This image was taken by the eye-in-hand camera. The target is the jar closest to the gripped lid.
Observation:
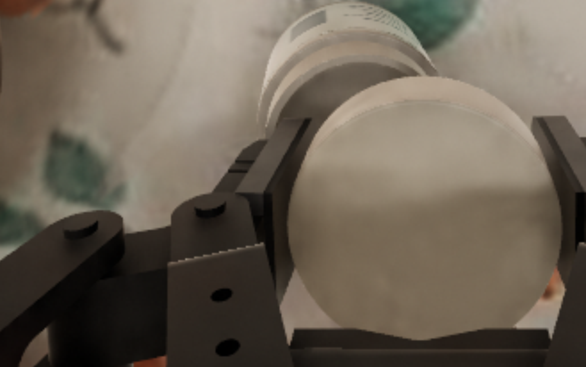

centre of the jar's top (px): [358, 145]
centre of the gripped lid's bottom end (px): [424, 197]
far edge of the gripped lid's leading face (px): [452, 310]
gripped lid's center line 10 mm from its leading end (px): [423, 224]
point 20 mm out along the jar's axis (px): [366, 187]
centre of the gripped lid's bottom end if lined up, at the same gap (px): [365, 186]
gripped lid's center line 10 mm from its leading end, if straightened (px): [433, 223]
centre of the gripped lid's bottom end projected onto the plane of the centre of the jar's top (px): [410, 155]
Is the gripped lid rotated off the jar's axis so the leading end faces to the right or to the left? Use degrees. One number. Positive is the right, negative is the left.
10
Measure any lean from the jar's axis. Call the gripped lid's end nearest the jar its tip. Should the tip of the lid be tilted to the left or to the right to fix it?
The tip should be tilted to the left.
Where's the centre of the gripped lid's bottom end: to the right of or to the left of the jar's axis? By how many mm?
right, 10.8 mm
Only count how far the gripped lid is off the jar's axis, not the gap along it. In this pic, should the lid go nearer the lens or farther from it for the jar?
Nearer
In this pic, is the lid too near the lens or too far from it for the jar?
Too far
